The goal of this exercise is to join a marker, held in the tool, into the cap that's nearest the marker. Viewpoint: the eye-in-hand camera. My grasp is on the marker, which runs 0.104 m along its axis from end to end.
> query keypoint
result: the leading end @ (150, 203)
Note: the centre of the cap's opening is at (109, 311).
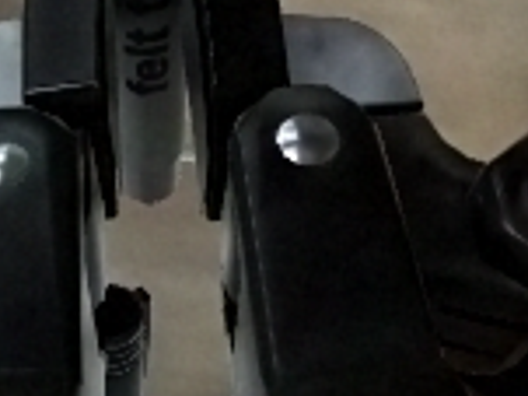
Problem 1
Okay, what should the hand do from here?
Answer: Tilt the marker's rear end 7° to the far side, pivoting on its leading end. Shift the marker 8 mm left and 1 mm to the near side. Then slide it straight in.

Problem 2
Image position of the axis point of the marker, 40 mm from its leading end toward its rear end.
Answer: (145, 30)

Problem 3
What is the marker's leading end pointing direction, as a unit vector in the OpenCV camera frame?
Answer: [-0.04, 0.58, 0.81]

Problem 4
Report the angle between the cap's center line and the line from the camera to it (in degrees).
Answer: 33°

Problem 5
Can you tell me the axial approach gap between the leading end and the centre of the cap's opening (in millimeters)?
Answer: 28 mm

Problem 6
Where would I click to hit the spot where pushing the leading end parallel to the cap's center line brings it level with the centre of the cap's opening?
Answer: (151, 302)
